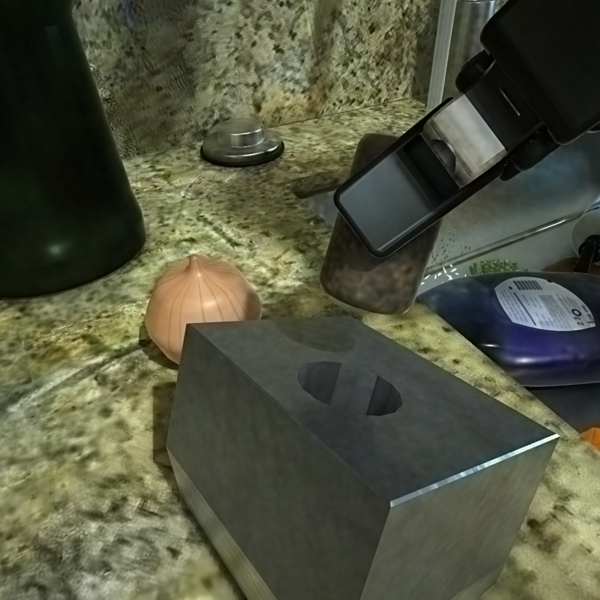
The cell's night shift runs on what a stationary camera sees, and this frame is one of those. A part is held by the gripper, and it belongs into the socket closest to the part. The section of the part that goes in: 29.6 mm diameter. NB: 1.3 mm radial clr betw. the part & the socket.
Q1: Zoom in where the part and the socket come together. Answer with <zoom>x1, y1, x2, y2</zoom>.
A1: <zoom>220, 200, 510, 490</zoom>
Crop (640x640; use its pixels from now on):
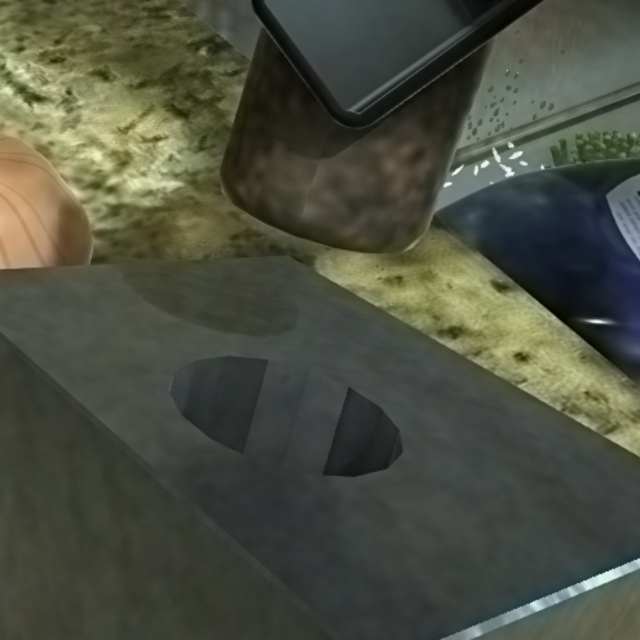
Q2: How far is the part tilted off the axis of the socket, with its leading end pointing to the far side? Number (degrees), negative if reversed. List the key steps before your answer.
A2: If it were straight, the part would be seen about 75° from end-on
It's seen about 76° from end-on
Its back end leans 76 - 75 = 1° to the far side, so its leading end points to the near side
=> -1
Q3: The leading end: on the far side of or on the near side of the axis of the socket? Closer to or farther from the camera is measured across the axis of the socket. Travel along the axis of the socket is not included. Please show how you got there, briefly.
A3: Leading end at [314, 223], socket at [286, 411]
Gap along the axis ≈ 23.5 mm
Pushed straight in, it lands at [273, 375]
Its miss has a component of 30.7 px to the far side
Scale that way ≈ 2.9 px/mm
Offset = 30.7 / 2.9 = 10.6 mm
=> far side
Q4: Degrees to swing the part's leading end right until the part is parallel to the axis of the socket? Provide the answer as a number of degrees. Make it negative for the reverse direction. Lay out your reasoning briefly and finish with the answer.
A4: Leading end at [314, 223]
10 mm back along its center line: [336, 155]
If it were straight, that would be at [333, 154]
The difference has a component of 3.0 px right
At about 7.4 px/mm, that's 3.0 / 7.4 = 0.4 mm
Its back end leans asin(0.4 / 10) = 2° that way, so its leading end points left
=> 2
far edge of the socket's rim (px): [297, 366]
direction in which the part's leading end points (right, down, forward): [-0.26, 0.93, 0.27]
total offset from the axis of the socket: 11.0 mm
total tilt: 3°
